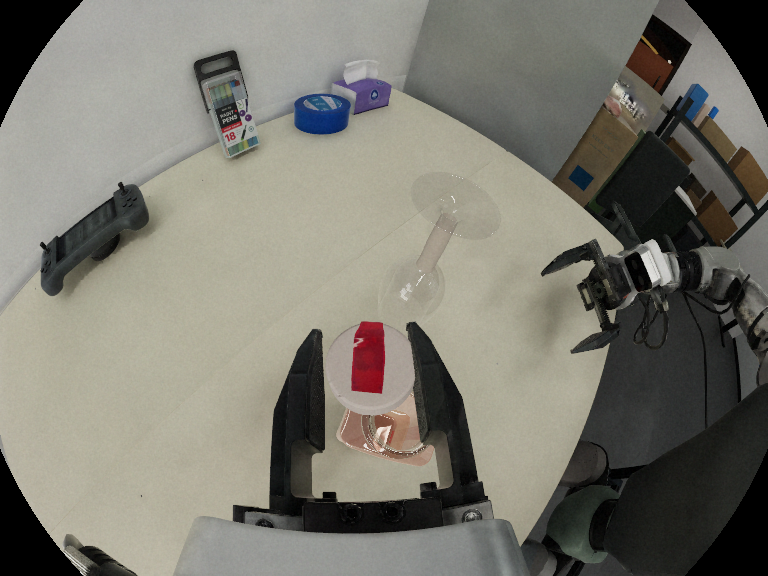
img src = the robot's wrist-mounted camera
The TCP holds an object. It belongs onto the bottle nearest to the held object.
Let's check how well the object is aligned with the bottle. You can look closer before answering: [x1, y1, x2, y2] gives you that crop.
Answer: [240, 230, 480, 470]
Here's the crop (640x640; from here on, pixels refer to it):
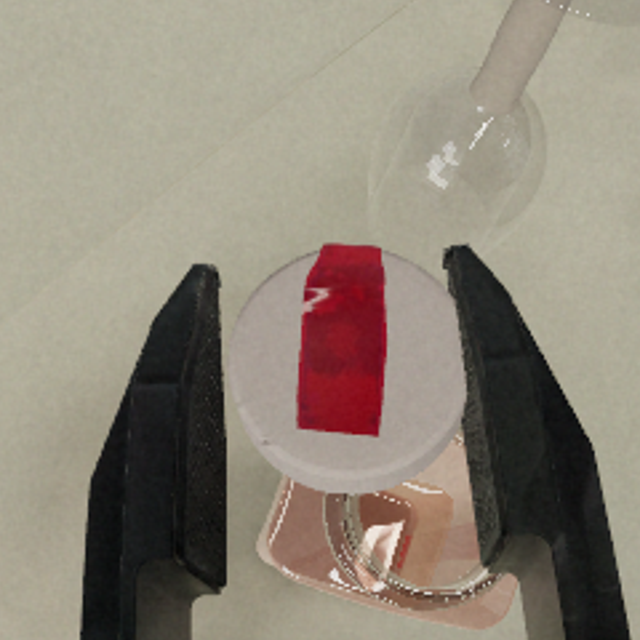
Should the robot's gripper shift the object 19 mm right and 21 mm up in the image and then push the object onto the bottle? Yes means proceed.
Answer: No. That move goes the wrong way. Tilt the object's back end 10° right, pivoting on its leading end. Shift the object 19 mm right and 21 mm down in the image. Then guide it straight on.
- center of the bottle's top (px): (446,504)
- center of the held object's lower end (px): (352,378)
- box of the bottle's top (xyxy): [350, 411, 538, 597]
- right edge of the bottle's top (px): (538,501)
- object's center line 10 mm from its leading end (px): (350,363)
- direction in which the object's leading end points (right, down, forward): [-0.01, 0.51, 0.86]
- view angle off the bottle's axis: 16°
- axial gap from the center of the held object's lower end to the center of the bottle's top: 10 mm
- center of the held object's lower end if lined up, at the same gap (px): (462,498)
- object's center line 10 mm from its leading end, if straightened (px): (361,363)
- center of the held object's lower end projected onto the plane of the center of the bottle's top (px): (343,391)
